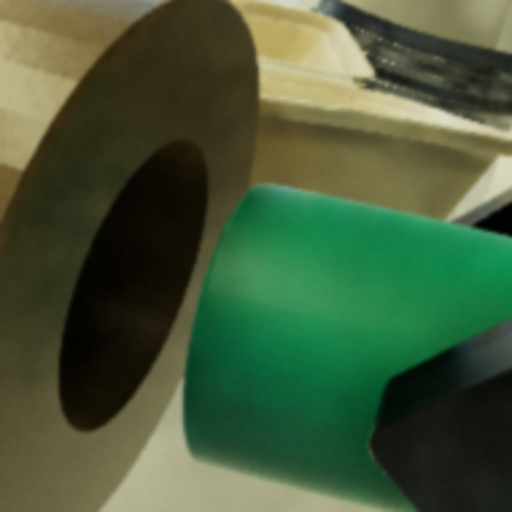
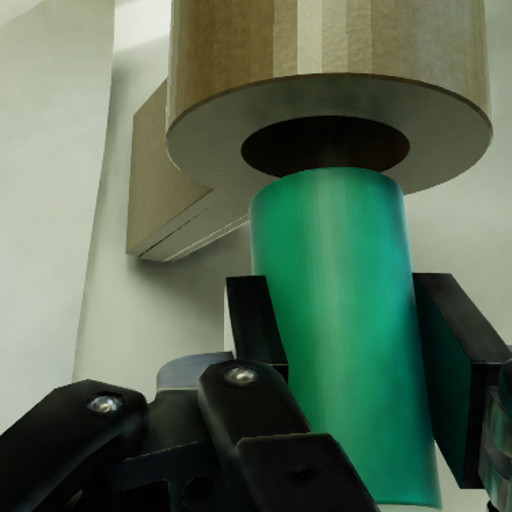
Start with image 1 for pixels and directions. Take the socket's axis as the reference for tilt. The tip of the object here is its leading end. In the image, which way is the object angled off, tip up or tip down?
Tip down
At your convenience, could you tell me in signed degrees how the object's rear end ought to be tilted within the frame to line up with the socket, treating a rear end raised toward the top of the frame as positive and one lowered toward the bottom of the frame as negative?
-7°
